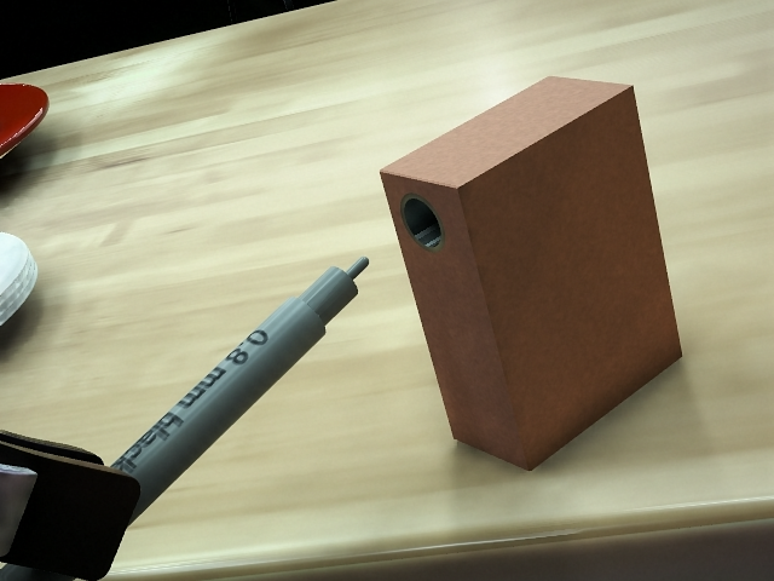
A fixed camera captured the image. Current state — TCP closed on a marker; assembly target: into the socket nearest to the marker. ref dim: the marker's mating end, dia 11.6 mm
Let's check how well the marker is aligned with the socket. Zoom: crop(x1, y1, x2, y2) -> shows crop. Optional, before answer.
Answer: crop(160, 150, 500, 490)
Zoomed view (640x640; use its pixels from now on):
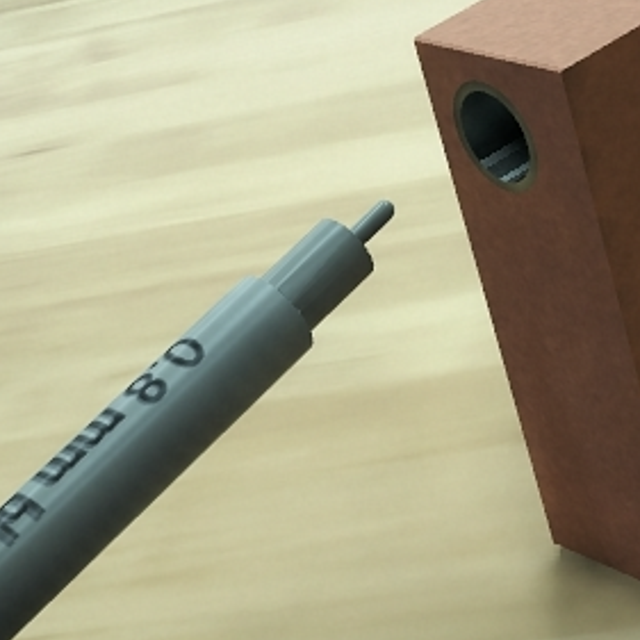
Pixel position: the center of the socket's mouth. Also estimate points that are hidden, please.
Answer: (494, 137)
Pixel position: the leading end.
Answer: (391, 203)
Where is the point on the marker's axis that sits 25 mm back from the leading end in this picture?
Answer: (252, 336)
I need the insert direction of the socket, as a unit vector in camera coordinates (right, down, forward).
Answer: [0.74, -0.46, 0.49]
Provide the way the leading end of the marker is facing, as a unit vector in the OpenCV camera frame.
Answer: [0.65, -0.64, 0.41]
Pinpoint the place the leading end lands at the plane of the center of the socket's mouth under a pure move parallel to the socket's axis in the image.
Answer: (488, 146)
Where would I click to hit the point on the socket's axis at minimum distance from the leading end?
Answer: (397, 195)
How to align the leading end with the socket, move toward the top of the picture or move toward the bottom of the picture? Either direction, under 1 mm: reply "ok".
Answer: ok
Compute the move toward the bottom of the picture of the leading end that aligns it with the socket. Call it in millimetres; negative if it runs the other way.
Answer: -0.6
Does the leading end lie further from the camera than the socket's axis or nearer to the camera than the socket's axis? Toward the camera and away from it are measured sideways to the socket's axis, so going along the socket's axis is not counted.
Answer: further
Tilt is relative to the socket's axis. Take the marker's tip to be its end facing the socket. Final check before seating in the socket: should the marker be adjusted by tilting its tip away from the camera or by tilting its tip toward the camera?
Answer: It should be adjusted by tilting its tip 4° away from the camera.
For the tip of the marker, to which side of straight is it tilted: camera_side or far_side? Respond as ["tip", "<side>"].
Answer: ["tip", "camera_side"]
